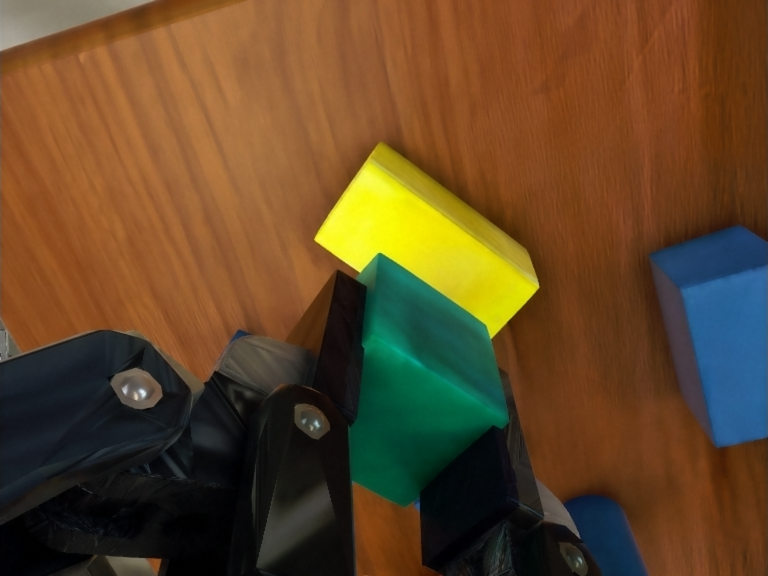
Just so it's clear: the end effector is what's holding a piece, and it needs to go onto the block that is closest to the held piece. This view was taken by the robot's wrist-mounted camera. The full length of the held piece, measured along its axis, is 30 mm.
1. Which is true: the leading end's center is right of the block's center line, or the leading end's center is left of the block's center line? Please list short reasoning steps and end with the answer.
Leading end at (393, 333), block at (426, 264)
Gap along the axis ≈ 40.0 mm
Pushed straight on, it lands at (403, 263)
Its miss has a component of 23.4 px left
Scale that way ≈ 3.54 px/mm
Offset = 23.4 / 3.54 = 6.6 mm
Answer: Left
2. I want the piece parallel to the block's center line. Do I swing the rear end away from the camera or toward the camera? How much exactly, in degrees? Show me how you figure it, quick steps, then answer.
If it were straight, the piece would be seen about 30° from end-on
It's seen about 34° from end-on
Its rear end leans 34 - 30 = 4° away from the camera, so its leading end points toward the camera
Answer: 4 degrees toward
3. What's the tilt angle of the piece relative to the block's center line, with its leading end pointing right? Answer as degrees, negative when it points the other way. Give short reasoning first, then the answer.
Leading end at (393, 333)
20 mm back along its center line: (391, 393)
If it were straight, that would be at (385, 386)
The difference has a component of 6.8 px right
At about 5.37 px/mm, that's 6.8 / 5.37 = 1.3 mm
Its rear end leans asin(1.3 / 20) = 4° that way, so its leading end points left
Answer: -4
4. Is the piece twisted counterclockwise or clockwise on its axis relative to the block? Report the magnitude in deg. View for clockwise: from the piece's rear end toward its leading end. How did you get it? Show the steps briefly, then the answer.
Across its leading end, its midline runs from (338, 297) to (444, 366)
Matched to the block, that would run from (337, 299) to (446, 365)
So it's rolled about 2° clockwise
Answer: 2 degrees clockwise
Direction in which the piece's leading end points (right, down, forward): [0.03, -0.50, 0.87]
